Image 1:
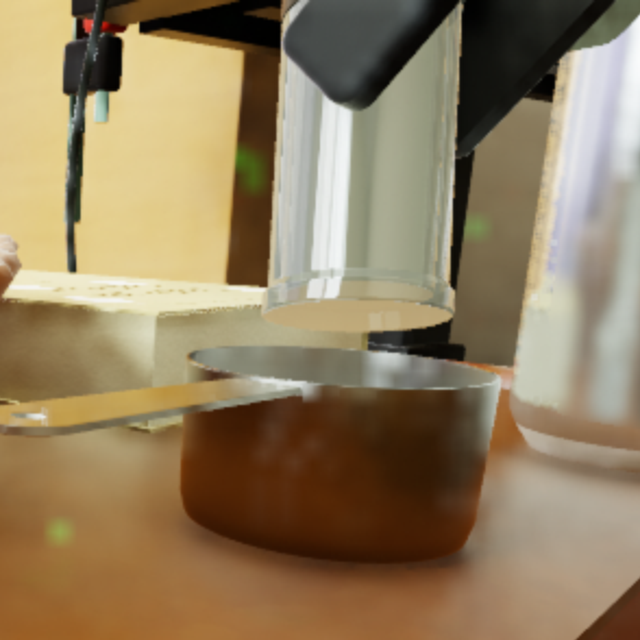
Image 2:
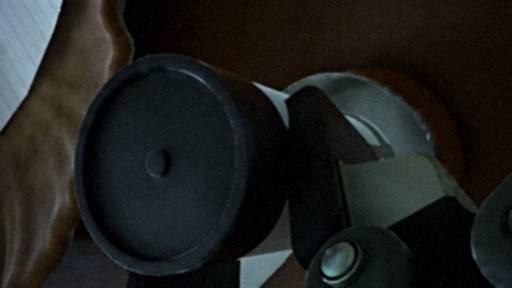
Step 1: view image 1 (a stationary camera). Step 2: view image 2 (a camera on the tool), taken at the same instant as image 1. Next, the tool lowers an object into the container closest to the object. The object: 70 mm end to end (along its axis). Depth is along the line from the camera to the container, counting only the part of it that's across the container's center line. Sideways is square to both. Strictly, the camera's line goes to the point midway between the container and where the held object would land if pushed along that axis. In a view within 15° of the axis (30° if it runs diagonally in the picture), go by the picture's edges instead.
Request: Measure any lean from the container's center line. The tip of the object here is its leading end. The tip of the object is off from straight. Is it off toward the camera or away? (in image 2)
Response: away
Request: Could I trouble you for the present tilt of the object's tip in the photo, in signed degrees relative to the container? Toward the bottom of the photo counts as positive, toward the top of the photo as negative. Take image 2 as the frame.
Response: +12°
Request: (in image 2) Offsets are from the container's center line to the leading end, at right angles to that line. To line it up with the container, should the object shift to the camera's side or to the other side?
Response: the other side
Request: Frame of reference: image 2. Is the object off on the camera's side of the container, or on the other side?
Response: the camera's side
